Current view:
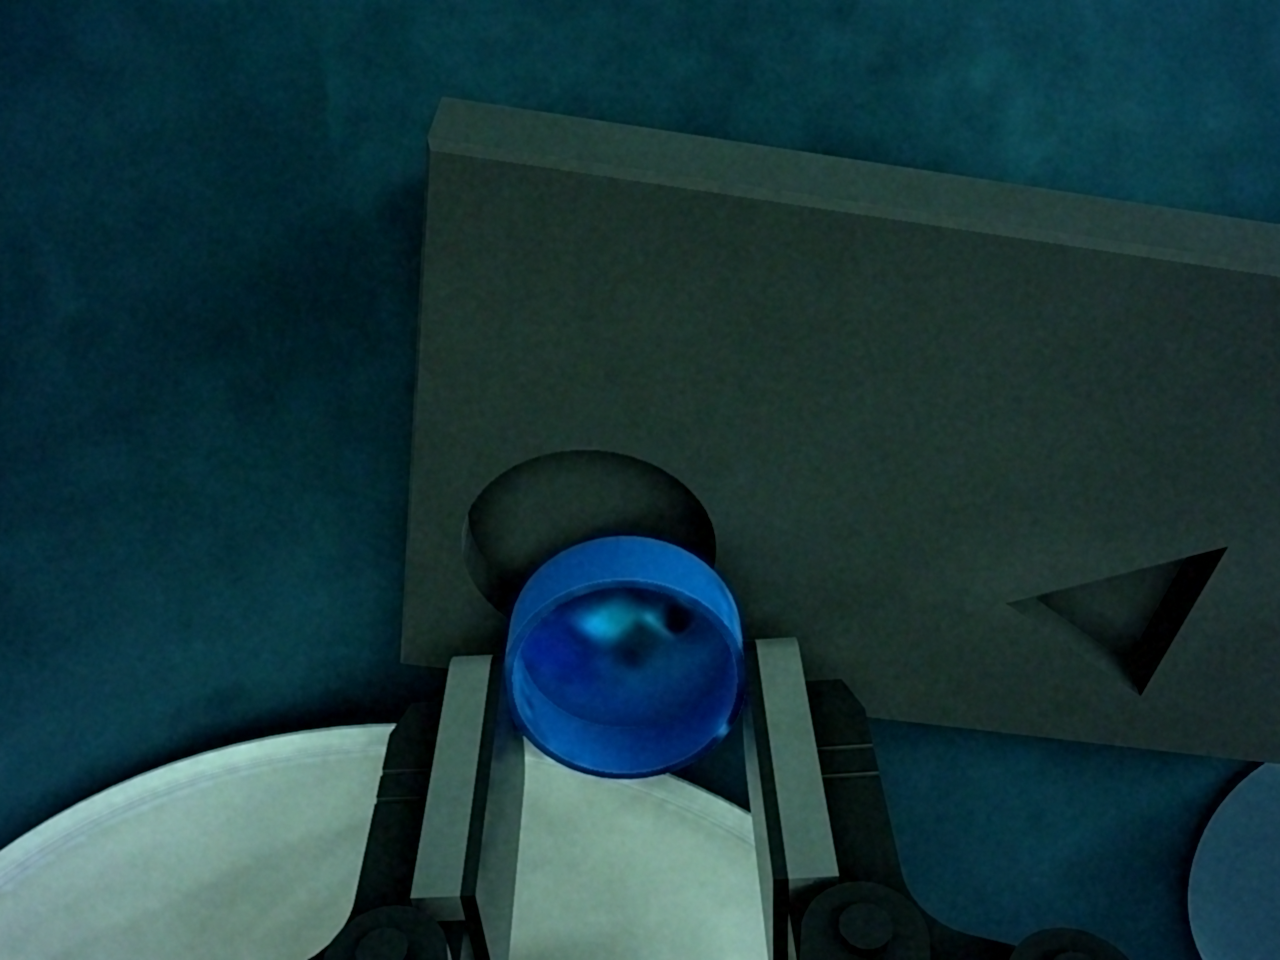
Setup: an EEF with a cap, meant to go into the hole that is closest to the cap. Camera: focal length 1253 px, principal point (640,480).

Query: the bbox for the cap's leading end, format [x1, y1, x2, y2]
[510, 534, 740, 728]
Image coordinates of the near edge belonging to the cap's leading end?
(630,534)
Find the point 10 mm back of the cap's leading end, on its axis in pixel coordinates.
(625,680)
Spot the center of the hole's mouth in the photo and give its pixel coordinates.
(588,551)
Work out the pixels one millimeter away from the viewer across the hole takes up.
5.8
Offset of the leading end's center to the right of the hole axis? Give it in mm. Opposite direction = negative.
+5.2
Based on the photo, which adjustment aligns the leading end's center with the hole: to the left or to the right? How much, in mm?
5.2 mm left
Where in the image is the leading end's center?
(625,635)
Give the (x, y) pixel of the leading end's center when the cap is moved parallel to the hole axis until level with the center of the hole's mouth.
(626,607)
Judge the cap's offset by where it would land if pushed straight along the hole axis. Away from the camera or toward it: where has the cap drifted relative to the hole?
Away from it
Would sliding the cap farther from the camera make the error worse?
Yes
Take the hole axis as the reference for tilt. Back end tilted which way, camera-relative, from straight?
Toward the camera.
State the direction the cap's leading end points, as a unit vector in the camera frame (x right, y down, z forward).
[-0.01, -0.44, 0.90]
